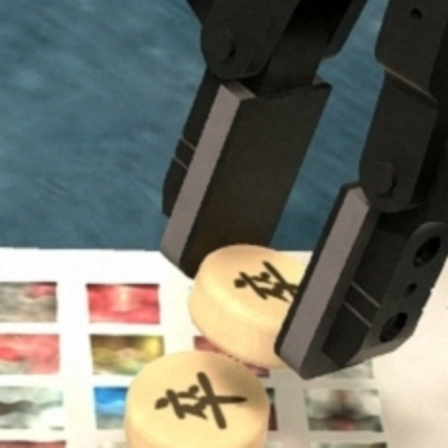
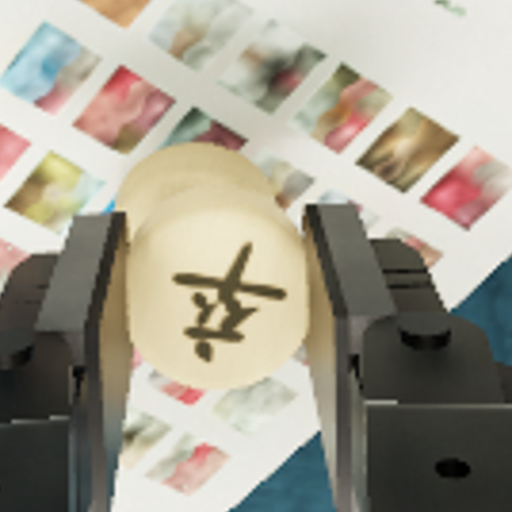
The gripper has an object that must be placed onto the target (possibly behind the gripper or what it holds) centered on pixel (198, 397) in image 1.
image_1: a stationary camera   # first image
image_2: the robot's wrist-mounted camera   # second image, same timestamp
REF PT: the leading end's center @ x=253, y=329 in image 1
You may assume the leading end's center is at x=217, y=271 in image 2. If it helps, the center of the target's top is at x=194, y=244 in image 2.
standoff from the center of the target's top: 15.3 mm
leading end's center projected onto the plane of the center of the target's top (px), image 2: x=217, y=201

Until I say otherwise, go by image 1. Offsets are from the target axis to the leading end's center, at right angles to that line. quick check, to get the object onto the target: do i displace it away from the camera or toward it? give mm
toward the camera, 3.2 mm

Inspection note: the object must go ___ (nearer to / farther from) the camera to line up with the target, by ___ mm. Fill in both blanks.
Nearer to, 3.2 mm
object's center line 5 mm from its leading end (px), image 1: x=263, y=306
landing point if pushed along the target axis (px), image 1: x=246, y=389
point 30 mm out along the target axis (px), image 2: x=190, y=399
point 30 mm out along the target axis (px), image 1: x=211, y=277

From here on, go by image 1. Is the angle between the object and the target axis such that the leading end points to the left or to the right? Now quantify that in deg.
14° left

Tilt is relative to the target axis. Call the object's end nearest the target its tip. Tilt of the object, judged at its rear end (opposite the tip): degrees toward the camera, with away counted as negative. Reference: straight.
-14°

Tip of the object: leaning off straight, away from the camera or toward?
Toward
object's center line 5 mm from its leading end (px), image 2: x=217, y=286

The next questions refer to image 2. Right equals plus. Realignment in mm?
-3.3 mm

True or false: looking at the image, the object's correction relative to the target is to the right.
False

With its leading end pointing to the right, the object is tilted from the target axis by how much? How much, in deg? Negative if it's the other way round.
0

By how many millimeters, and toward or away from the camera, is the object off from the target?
8.2 mm toward the camera.

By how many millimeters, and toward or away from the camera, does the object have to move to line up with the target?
8.2 mm away from the camera.
